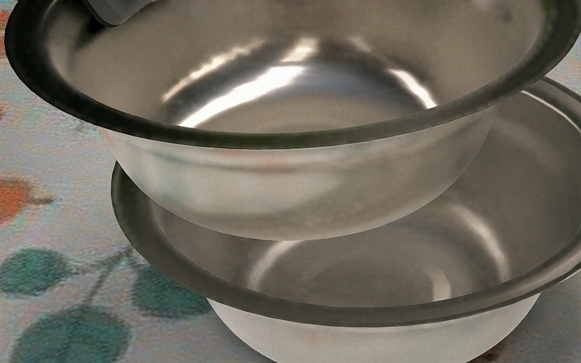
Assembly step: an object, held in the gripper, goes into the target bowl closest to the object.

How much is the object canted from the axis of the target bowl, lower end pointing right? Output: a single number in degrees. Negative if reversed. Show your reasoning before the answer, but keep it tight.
Lower end at (300, 161)
30 mm back along its center line: (294, 56)
If it were straight, that would be at (294, 56)
The difference has a component of 0.3 px right
At about 4.13 px/mm, that's 0.3 / 4.13 = 0.1 mm
Its top leans asin(0.1 / 30) = 0° that way
Final answer: 0

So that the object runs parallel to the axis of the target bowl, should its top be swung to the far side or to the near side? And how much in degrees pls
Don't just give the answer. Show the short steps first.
Lower end at (300, 161)
30 mm back along its center line: (294, 56)
If it were straight, that would be at (294, 56)
The difference has a component of 0.0 px to the near side
At about 1.88 px/mm, that's 0.0 / 1.88 = 0.0 mm
Its top leans asin(0.0 / 30) = 0° that way
Final answer: 0°

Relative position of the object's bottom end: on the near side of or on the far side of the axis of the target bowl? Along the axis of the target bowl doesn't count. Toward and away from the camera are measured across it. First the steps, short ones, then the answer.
Lower end at (300, 161), target bowl at (369, 160)
Gap along the axis ≈ 3.0 mm
Pushed straight in, it lands at (301, 171)
Its miss has a component of 8.3 px to the near side
Scale that way ≈ 2.07 px/mm
Offset = 8.3 / 2.07 = 4.0 mm
Final answer: Near side
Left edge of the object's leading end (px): (162, 166)
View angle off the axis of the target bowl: 58°
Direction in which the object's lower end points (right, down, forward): [0.05, 0.84, 0.55]
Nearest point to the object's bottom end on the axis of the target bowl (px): (368, 150)
